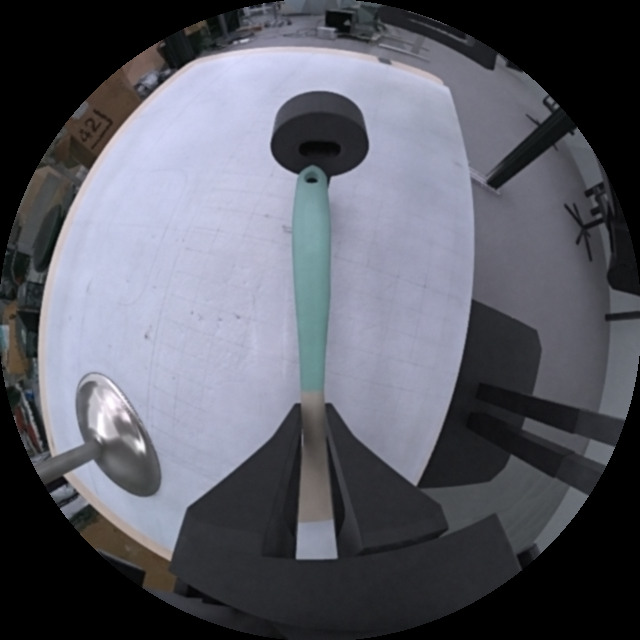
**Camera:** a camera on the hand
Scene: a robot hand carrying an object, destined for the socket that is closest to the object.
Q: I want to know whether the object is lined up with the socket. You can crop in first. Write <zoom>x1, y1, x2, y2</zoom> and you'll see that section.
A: <zoom>220, 100, 410, 290</zoom>
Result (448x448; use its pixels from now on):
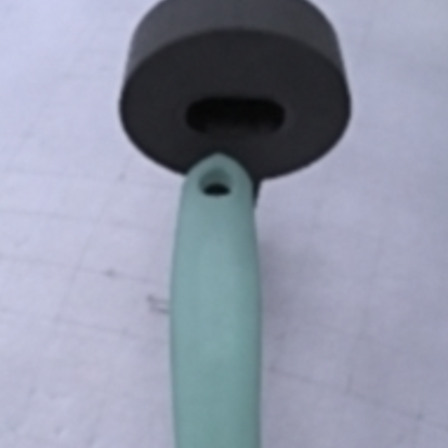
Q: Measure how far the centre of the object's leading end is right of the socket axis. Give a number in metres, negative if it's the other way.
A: -0.0035
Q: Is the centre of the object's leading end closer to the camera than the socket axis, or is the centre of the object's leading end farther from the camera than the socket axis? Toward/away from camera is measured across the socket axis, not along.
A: farther
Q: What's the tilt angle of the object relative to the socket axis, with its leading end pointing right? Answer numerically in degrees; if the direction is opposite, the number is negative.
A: 0
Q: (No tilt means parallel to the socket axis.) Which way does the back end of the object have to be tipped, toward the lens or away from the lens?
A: Toward the lens
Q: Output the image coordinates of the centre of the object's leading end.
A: [218, 161]
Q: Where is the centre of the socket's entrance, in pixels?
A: [235, 116]
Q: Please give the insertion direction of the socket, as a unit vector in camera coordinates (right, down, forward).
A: [-0.01, -1.00, 0.05]
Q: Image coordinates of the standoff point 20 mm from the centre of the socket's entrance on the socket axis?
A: [236, 186]
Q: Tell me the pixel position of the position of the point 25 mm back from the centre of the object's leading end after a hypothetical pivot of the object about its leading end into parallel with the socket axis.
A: [217, 253]
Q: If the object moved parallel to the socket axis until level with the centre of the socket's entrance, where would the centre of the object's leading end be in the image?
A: [218, 148]
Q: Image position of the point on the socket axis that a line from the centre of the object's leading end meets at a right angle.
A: [235, 129]
